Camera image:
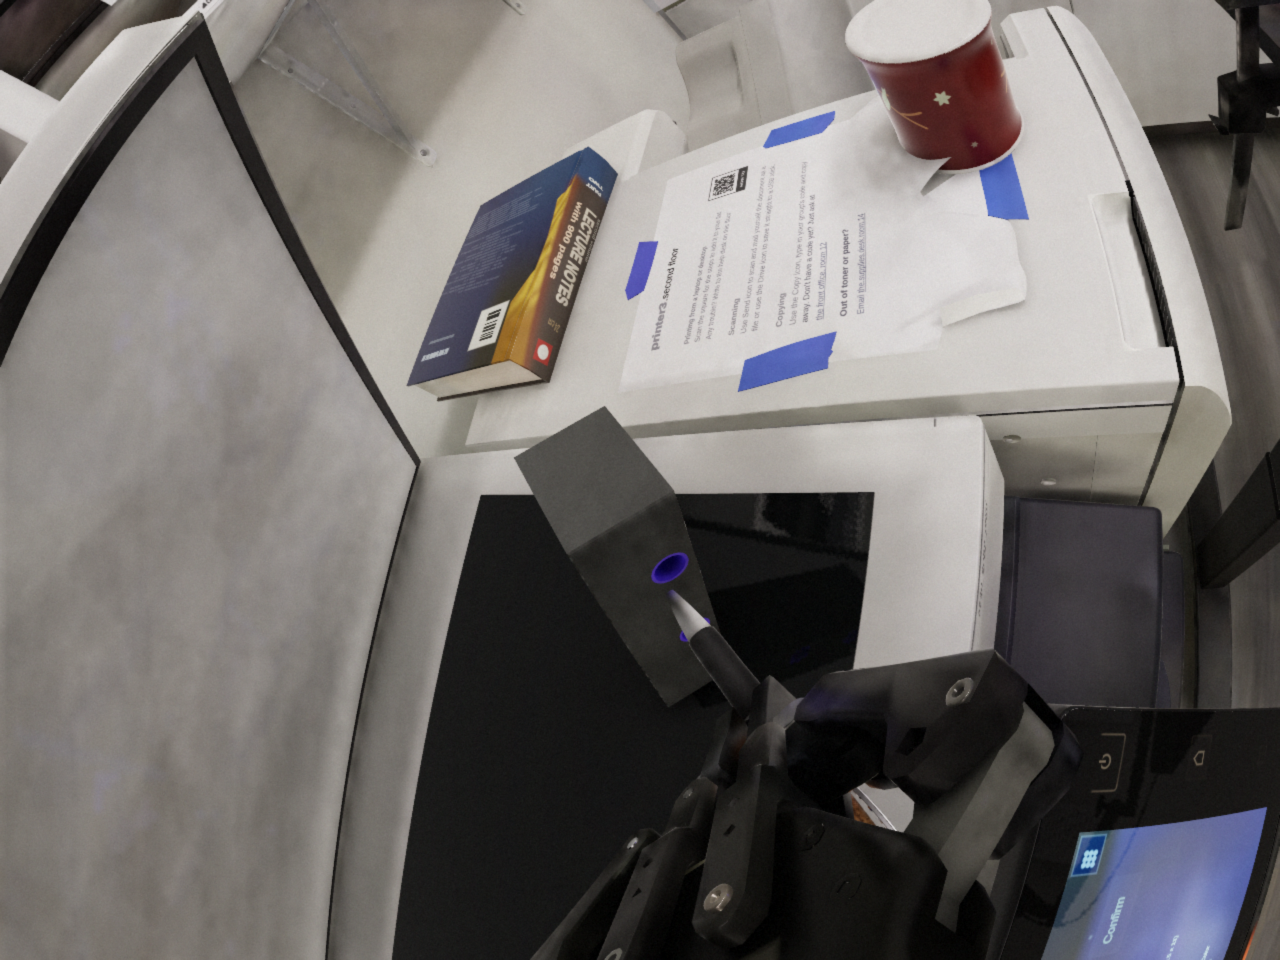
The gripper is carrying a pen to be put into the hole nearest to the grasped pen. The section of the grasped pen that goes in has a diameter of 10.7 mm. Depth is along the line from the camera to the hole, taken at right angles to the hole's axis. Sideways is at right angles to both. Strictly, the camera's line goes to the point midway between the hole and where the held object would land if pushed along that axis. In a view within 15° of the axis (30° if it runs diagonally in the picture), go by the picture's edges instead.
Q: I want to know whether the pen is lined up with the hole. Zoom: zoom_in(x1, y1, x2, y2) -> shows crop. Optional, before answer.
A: zoom_in(610, 520, 770, 680)
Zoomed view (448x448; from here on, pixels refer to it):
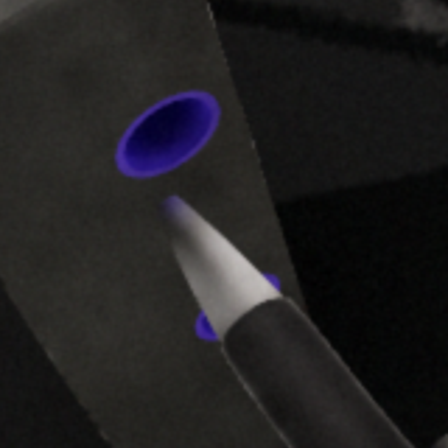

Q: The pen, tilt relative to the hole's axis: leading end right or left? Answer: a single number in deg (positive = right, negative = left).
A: -2

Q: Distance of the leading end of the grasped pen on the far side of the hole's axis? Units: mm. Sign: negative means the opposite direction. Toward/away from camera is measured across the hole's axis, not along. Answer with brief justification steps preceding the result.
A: Leading end at (167, 205), hole at (168, 135)
Gap along the axis ≈ 6.6 mm
Pushed straight in, it lands at (141, 167)
Its miss has a component of 10.6 px farther from the camera
Scale that way ≈ 4.38 px/mm
Offset = 10.6 / 4.38 = 2.4 mm
Answer: +2.4

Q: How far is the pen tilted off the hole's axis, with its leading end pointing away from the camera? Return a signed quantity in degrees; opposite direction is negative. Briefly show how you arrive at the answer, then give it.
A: Leading end at (167, 205)
30 mm back along its center line: (309, 394)
If it were straight, that would be at (297, 391)
The difference has a component of 10.6 px farther from the camera
At about 3.41 px/mm, that's 10.6 / 3.41 = 3.1 mm
Its tail end leans asin(3.1 / 30) = 6° that way, so its leading end points closer to the camera
Answer: -6

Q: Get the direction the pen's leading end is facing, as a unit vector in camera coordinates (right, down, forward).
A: [-0.51, -0.63, 0.58]

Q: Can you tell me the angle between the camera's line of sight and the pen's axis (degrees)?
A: 65°
